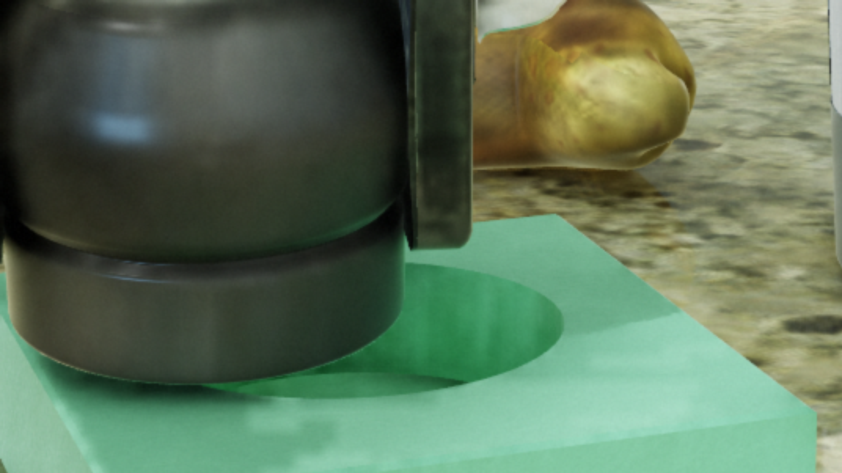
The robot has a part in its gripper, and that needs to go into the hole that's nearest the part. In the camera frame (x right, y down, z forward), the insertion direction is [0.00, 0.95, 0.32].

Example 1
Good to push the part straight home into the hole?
Not yet. Tilt the part's upper end 5° to the far side, pivoting on its leading end. Shift the part 17 mm right and 4 mm to the far side. Then push it straight in.

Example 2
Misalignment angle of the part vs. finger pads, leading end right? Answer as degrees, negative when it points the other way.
0

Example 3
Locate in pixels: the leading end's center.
(208, 306)

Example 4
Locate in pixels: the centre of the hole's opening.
(346, 325)

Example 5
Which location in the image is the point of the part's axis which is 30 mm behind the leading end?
(197, 67)

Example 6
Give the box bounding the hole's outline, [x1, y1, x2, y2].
[128, 261, 564, 398]

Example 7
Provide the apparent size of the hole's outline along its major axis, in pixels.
436 px

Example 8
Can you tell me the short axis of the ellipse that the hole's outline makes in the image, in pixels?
136 px

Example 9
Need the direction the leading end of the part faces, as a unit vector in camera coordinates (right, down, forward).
[-0.01, 0.92, 0.40]

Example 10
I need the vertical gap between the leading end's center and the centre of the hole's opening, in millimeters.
4 mm

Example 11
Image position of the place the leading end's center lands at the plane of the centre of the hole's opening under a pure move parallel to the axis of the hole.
(210, 341)

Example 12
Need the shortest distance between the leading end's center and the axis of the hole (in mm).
17 mm
